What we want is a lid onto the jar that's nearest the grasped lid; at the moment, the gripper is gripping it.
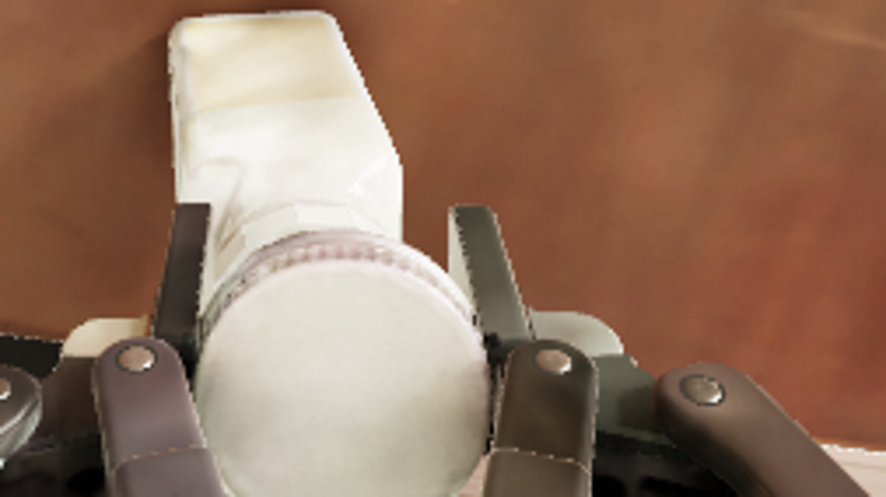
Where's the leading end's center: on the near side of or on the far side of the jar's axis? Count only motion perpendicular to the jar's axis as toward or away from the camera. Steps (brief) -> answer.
Leading end at (338, 374), jar at (312, 315)
Gap along the axis ≈ 36.5 mm
Pushed straight on, it lands at (304, 244)
Its miss has a component of 71.2 px to the near side
Scale that way ≈ 4.79 px/mm
Offset = 71.2 / 4.79 = 14.9 mm
Final answer: near side

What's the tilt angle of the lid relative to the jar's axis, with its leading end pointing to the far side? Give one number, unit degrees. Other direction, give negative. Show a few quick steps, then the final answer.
If it were straight, the lid would be seen about 38° from end-on
It's seen about 23° from end-on
Its tail end leans 38 - 23 = 15° to the near side, so its leading end points to the far side
Final answer: 15

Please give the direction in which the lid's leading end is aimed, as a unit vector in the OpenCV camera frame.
[0.01, -0.10, 0.99]
